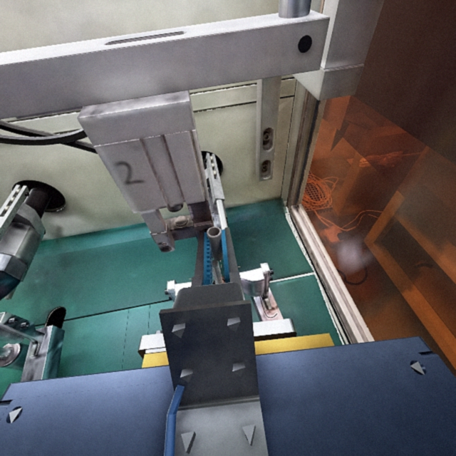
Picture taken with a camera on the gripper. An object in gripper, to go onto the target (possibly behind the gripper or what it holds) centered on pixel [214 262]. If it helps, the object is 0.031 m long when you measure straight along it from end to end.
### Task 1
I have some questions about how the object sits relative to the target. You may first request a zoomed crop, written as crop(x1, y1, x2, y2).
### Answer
crop(170, 200, 270, 300)
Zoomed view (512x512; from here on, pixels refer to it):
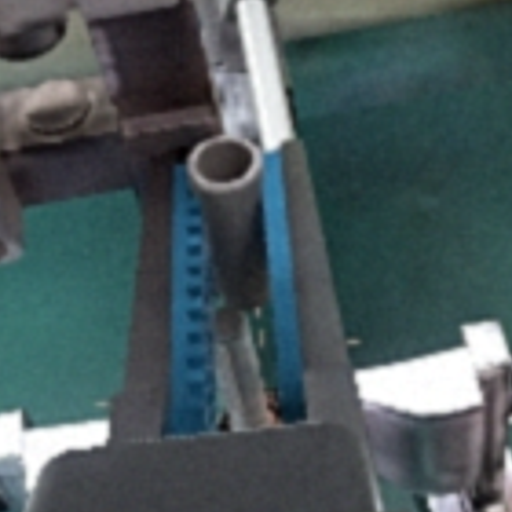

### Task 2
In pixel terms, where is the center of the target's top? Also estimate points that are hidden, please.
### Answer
(225, 321)

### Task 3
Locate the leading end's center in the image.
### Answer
(246, 287)

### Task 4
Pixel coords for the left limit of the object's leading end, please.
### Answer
(218, 294)

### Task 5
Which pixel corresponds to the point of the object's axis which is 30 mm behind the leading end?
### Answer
(224, 163)

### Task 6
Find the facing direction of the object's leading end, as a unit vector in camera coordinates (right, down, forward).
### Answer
[0.07, 0.68, 0.73]

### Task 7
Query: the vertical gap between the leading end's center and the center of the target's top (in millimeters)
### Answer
7 mm

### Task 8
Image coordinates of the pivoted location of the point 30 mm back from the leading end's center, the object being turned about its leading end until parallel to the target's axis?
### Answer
(222, 175)

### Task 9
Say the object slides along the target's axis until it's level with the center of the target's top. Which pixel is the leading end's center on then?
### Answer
(251, 309)

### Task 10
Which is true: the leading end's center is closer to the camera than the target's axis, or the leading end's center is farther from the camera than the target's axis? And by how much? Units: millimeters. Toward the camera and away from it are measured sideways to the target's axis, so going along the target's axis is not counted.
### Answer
farther, 1 mm

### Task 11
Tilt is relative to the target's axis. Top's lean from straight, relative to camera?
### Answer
4° away from the camera.

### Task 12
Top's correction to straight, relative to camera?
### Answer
4° toward the camera.

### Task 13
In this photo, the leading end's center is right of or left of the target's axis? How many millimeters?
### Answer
right, 5 mm

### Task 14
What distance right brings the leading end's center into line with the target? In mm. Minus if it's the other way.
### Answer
-5

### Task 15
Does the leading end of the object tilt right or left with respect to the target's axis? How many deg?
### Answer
left, 1°
